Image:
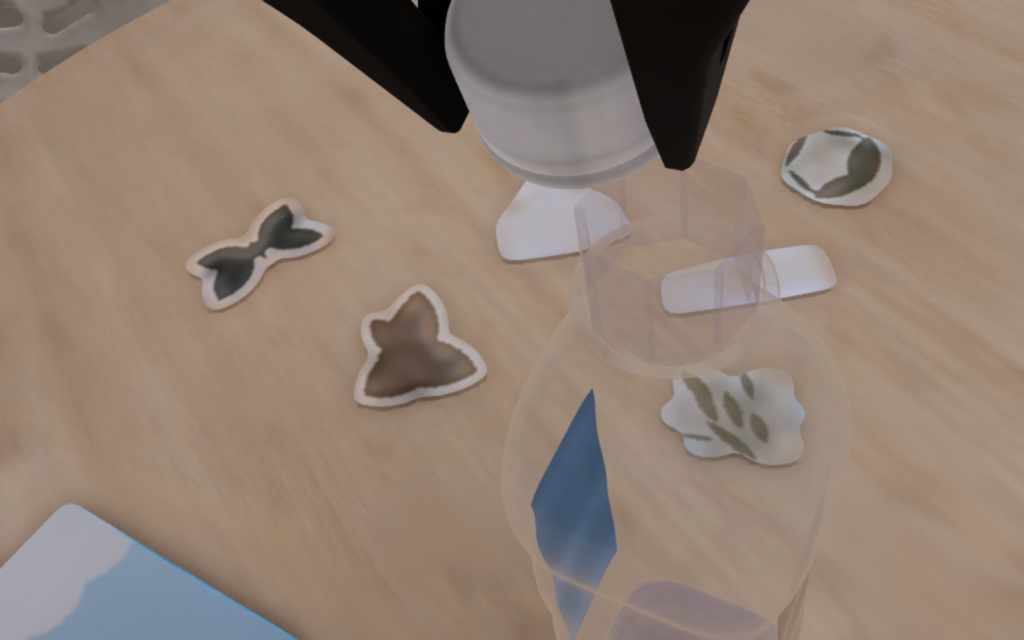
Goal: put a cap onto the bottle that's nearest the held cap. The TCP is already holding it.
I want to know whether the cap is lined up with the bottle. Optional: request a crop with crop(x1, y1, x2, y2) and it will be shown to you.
crop(360, 0, 860, 500)
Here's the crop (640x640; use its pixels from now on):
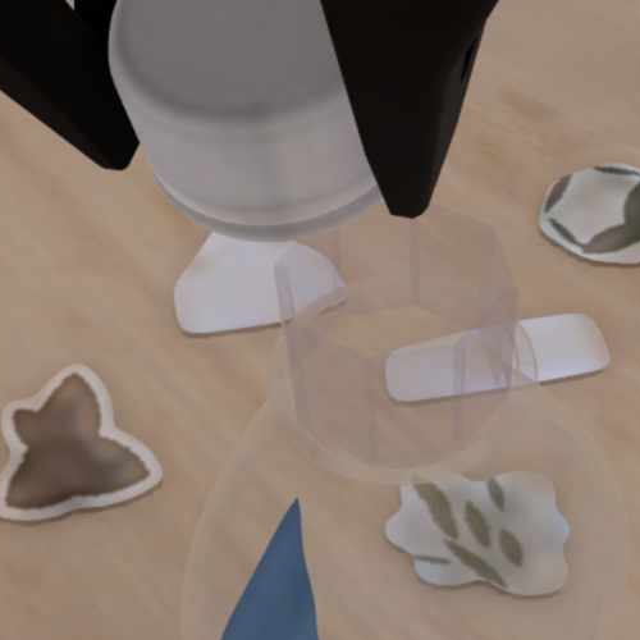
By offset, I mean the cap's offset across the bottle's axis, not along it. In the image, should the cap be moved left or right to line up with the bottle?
Right
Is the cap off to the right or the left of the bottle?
It's off to the left.
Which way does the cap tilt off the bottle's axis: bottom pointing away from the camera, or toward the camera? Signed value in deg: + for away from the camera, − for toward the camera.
13
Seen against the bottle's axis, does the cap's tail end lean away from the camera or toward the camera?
toward
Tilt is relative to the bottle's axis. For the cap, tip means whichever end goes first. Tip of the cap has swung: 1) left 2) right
2
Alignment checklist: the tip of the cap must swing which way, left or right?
left
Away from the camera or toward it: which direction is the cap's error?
Away from the camera.
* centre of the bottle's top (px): (392, 276)
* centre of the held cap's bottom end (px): (287, 137)
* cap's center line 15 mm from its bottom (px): (265, 48)
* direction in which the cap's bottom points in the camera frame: [0.23, 0.43, 0.87]
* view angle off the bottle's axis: 46°
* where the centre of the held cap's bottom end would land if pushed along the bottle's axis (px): (292, 180)
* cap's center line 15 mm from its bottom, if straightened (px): (274, 25)
